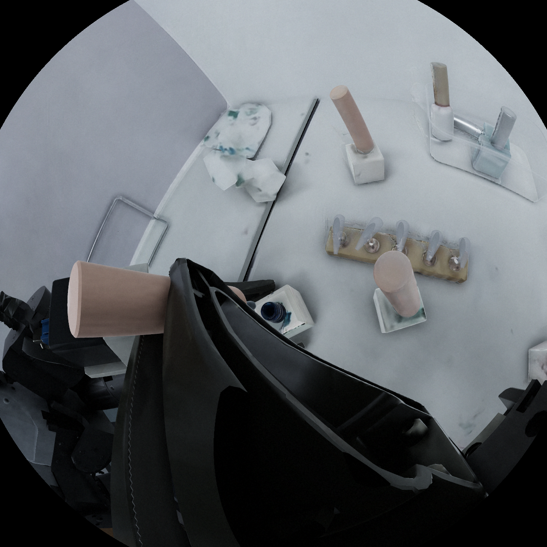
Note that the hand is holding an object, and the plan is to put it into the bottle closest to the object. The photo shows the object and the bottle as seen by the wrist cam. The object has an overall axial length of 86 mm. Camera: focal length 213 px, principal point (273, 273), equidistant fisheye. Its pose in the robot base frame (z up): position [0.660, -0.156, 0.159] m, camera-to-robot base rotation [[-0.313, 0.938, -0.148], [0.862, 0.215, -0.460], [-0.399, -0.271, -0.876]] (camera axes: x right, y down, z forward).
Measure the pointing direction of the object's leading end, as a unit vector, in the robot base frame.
[-0.10, -0.16, -0.98]
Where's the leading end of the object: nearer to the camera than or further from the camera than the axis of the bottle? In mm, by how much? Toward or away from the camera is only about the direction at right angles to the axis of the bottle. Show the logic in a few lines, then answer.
Leading end at (253, 305), bottle at (268, 310)
Gap along the axis ≈ 24.2 mm
Pushed straight in, it lands at (272, 311)
Its miss has a component of 4.1 px nearer to the camera
Scale that way ≈ 1.5 px/mm
Offset = 4.1 / 1.5 = 2.7 mm
Final answer: 2.7 mm nearer
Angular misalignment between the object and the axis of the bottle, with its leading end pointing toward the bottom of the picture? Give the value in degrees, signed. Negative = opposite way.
-6
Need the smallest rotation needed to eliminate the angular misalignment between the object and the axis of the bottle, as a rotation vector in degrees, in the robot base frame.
[9, -6, 0]
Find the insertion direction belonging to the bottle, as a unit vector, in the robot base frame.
[0.00, 0.00, -1.00]
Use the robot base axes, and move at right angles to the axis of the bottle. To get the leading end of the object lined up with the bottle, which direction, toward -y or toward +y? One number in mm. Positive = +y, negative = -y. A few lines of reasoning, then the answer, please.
Move toward the bottom of the picture ≈ 0.3 mm, along [1.00, 0.06, 0.00]
Move further from the camera ≈ 2.7 mm, along [0.06, -1.00, 0.00]
y: 0.3 × 0.06 + 2.7 × -1.0 = -2.7 mm
Final answer: -2.7
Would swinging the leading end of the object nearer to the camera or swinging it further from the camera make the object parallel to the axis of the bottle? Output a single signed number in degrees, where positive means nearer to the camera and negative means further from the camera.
9
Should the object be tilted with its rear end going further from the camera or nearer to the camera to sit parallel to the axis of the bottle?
Further
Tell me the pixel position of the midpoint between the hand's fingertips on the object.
(177, 290)
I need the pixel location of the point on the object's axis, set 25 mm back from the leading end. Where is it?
(229, 305)
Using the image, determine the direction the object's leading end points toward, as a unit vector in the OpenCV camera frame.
[0.28, 0.14, 0.95]
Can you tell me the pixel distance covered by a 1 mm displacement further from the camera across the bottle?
1.5
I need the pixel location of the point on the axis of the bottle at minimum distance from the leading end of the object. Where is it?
(248, 305)
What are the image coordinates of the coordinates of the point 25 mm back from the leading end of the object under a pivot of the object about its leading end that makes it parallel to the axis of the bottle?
(223, 296)
